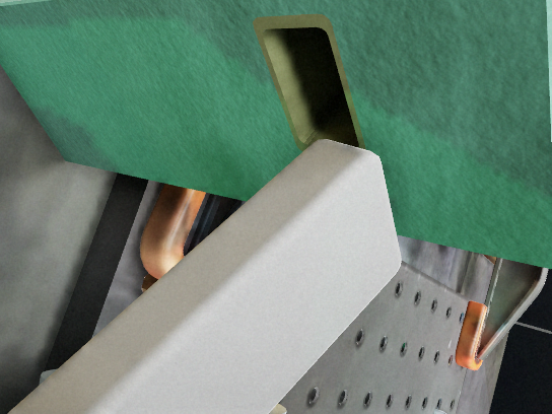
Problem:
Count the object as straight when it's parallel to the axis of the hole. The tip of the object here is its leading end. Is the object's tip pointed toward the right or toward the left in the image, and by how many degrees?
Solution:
Toward the right, 10°
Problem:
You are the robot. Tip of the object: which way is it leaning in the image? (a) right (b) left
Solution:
a
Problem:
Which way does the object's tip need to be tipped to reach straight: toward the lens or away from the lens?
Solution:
Away from the lens, by 8°.
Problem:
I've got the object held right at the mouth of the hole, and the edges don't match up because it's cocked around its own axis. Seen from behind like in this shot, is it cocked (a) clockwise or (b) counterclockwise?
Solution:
b
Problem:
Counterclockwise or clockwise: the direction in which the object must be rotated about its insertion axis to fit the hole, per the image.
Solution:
clockwise
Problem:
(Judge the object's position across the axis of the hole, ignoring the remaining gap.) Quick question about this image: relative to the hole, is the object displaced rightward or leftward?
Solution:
It's displaced rightward.
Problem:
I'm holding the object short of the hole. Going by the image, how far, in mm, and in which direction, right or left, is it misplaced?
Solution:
12 mm, right
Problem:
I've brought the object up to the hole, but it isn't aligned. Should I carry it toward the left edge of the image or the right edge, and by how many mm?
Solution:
The left edge, 12 mm
